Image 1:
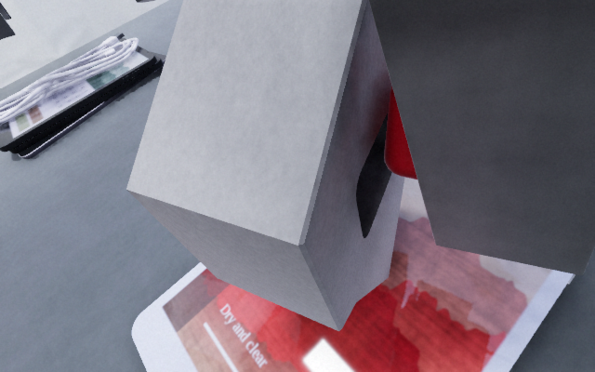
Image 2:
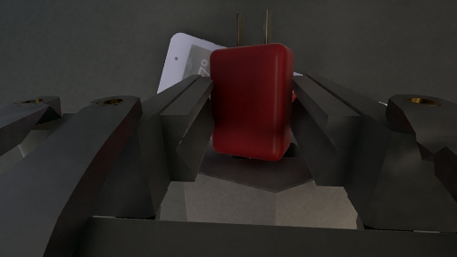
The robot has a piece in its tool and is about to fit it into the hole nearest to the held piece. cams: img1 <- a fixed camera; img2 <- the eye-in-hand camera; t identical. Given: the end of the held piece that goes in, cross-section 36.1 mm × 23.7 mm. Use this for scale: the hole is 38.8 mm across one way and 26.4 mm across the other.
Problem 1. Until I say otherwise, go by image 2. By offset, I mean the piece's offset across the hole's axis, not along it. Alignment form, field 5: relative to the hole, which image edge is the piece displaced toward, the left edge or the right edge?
Left edge

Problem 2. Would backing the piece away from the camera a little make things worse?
No

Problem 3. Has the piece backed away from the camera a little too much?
No

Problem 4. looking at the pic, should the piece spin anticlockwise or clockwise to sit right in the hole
anticlockwise

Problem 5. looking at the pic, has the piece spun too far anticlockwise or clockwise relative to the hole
clockwise

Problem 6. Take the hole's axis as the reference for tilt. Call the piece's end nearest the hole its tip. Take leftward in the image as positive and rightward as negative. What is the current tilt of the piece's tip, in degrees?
2°

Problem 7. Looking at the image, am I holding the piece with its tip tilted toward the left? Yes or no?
Yes

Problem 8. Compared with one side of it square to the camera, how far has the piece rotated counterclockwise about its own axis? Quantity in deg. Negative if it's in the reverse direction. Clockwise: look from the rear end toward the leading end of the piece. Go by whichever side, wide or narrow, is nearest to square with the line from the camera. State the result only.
-22

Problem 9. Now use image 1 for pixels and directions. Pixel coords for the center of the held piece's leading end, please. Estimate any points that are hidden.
(403, 108)

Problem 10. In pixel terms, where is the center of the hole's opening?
(382, 163)

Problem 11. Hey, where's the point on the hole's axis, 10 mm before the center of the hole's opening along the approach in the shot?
(420, 170)

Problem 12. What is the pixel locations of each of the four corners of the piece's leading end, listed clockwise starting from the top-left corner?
(387, 77), (423, 56), (413, 128), (378, 171)

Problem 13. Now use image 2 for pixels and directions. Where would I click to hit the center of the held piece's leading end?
(250, 151)

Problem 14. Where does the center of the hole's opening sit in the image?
(264, 149)

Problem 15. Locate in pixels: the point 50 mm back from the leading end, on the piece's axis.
(250, 46)

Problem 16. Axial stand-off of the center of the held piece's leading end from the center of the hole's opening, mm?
3.5 mm

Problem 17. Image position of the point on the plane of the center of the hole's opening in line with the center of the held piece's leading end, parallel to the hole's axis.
(251, 158)

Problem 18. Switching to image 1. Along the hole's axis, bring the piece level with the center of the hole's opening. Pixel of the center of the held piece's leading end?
(389, 107)
